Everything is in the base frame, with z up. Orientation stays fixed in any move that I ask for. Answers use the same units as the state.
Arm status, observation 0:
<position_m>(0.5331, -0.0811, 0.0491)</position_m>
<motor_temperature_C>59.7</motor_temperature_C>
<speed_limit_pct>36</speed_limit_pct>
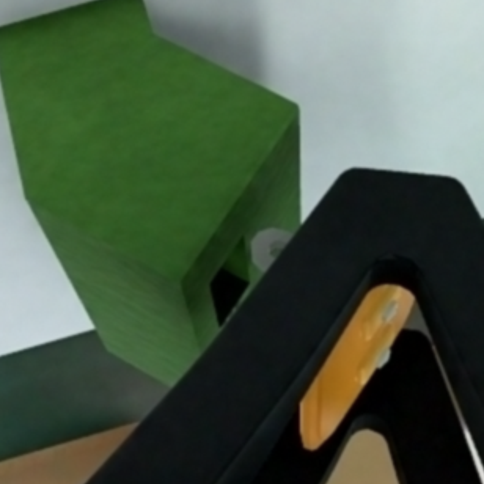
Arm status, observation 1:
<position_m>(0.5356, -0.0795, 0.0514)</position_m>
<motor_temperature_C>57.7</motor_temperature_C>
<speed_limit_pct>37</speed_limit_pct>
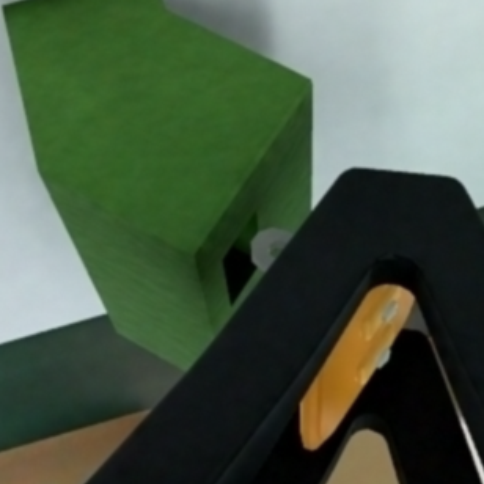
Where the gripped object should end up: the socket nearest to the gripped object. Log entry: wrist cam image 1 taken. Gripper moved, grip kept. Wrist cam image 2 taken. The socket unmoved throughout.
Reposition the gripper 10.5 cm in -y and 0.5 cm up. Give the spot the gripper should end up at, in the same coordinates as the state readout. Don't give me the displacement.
(0.5356, -0.1845, 0.0564)
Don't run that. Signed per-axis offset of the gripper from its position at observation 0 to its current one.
(0.0025, 0.0016, 0.0023)
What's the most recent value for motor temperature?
57.7 C
